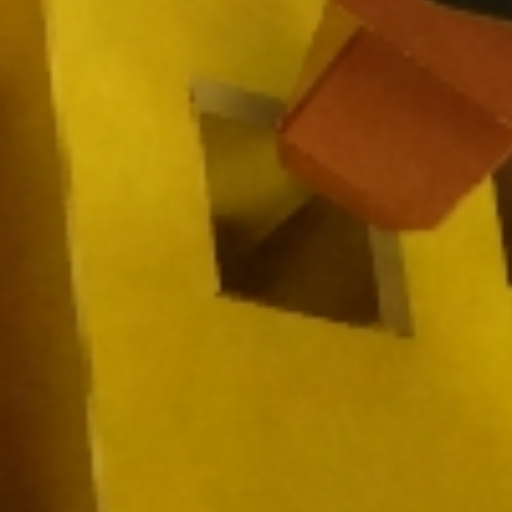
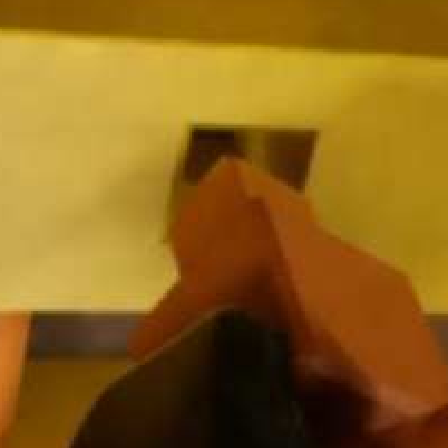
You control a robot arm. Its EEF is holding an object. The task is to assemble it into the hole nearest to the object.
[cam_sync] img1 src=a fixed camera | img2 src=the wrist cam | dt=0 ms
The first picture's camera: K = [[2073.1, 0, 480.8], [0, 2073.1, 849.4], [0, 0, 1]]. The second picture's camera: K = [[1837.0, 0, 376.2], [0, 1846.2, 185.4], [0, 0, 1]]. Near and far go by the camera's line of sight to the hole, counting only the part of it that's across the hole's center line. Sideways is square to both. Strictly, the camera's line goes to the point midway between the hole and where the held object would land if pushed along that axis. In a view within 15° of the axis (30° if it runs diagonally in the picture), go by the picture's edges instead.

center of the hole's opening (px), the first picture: [303, 209]
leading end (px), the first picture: [346, 157]
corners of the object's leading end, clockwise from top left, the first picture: [302, 62], [427, 146], [391, 254], [260, 169]
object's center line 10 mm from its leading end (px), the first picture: [463, 22]
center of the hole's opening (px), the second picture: [238, 186]
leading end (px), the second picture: [231, 192]
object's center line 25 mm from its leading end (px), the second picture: [306, 422]
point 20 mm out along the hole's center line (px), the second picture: [313, 339]
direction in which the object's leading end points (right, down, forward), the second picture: [-0.26, -0.60, 0.76]
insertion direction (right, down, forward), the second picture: [-0.31, -0.52, 0.79]
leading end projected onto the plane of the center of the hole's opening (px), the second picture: [223, 175]
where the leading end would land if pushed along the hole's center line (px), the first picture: [316, 184]
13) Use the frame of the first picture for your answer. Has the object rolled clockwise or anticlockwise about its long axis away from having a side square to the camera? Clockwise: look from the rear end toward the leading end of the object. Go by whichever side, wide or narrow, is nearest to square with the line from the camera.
anticlockwise
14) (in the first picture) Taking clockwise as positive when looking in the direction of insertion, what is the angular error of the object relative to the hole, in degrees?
26°
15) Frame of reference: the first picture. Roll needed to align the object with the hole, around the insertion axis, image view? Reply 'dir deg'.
ccw 26
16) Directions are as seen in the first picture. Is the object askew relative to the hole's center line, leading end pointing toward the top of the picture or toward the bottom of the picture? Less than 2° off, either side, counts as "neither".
down
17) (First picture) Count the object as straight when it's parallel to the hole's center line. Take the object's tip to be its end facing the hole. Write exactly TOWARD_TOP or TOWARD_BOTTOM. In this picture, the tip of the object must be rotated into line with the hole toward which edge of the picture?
TOWARD_TOP
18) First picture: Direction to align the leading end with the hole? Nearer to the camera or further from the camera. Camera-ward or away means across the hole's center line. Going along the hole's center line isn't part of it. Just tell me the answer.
nearer
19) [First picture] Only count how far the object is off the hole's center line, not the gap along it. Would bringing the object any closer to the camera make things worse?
No
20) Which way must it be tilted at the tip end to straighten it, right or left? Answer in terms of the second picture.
left
